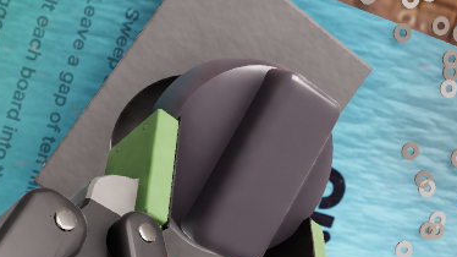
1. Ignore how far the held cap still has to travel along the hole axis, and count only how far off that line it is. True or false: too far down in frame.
False

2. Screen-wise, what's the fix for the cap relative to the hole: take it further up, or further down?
Take it further down on the screen.

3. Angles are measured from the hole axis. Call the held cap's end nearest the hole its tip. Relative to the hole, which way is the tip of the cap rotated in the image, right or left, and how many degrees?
Left, 15 degrees

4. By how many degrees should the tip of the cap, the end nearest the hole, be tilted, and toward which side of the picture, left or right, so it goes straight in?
15° to the right

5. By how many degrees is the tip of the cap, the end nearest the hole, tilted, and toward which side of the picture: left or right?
15° to the left

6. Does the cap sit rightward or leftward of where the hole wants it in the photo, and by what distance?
Rightward, 9.1 mm

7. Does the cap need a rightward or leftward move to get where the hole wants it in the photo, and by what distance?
Leftward, 9.1 mm

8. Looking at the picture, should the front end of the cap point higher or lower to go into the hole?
lower

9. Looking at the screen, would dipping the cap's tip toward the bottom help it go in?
Yes
